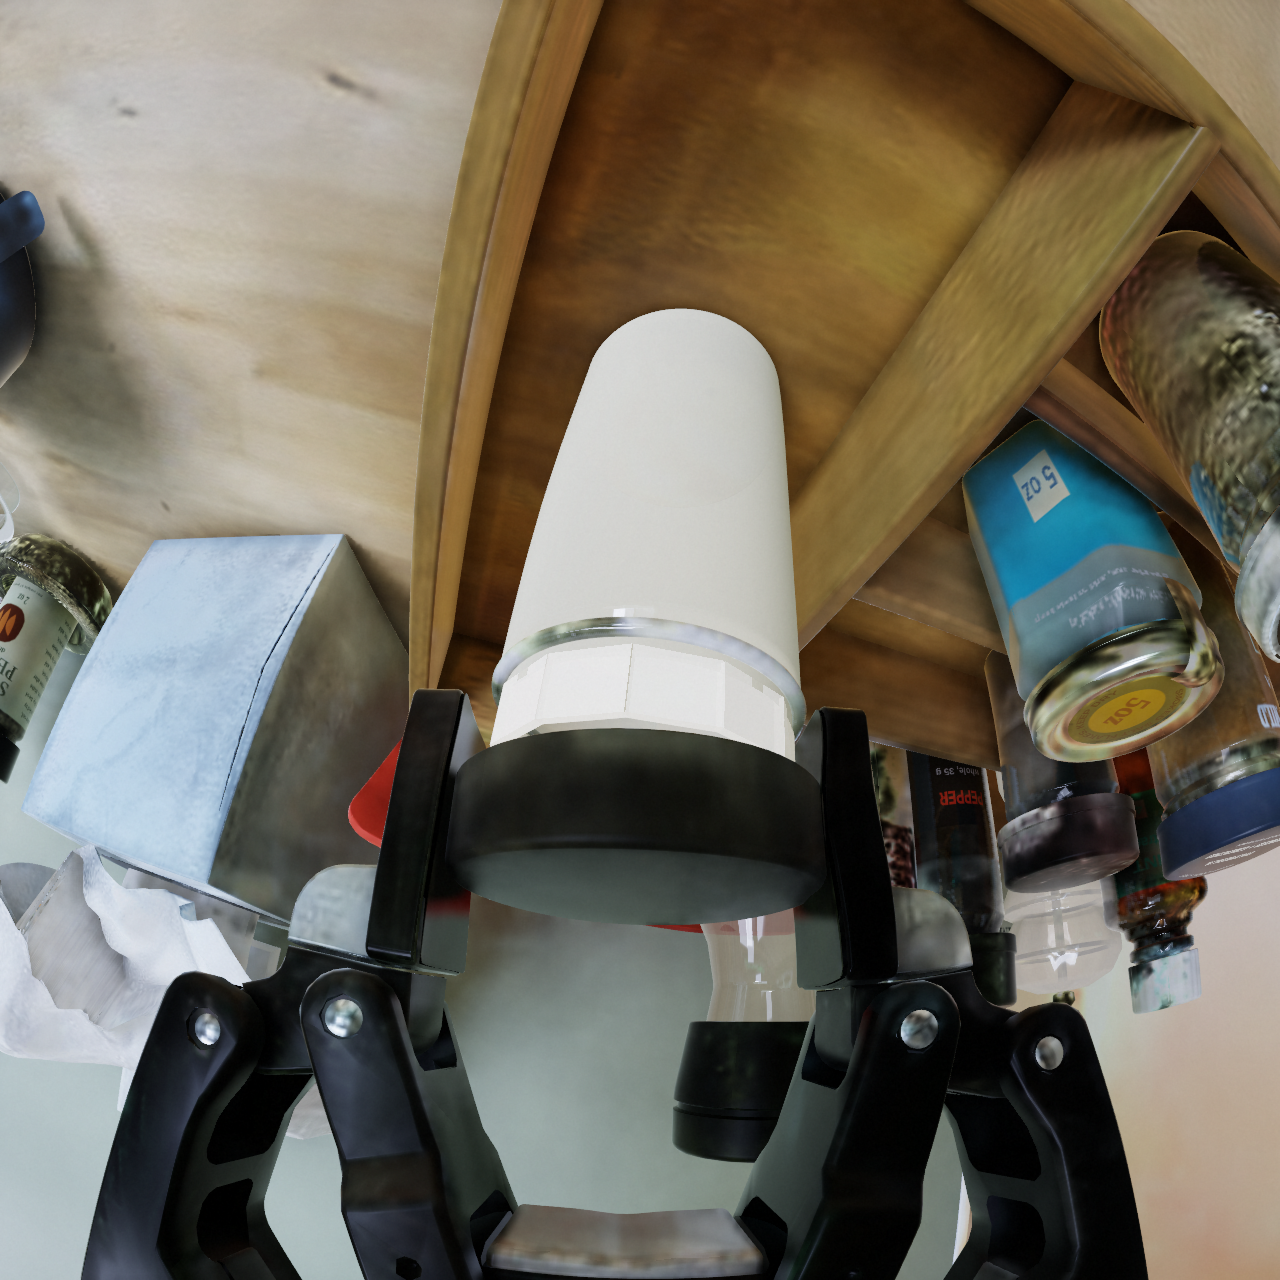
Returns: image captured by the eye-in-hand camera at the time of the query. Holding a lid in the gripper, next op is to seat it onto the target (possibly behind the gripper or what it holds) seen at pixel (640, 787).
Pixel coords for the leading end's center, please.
(637, 805)
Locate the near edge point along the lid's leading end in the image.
(645, 723)
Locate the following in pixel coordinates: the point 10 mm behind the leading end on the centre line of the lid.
(635, 874)
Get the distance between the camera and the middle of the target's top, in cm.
9.2 cm
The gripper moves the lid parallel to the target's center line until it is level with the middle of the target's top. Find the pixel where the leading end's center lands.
(640, 782)
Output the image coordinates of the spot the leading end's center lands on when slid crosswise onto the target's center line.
(638, 809)
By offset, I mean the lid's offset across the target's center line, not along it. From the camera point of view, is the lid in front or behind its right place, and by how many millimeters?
In front, 1.8 mm
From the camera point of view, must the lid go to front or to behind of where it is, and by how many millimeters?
To behind, 1.8 mm
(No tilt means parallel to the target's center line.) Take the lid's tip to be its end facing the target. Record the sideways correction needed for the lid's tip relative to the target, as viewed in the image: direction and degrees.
Right, 3.5°
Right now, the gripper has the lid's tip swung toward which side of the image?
Left
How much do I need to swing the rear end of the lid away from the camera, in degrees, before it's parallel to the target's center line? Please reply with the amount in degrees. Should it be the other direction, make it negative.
-0.7
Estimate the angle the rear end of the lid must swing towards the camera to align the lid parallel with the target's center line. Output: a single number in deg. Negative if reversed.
0.7
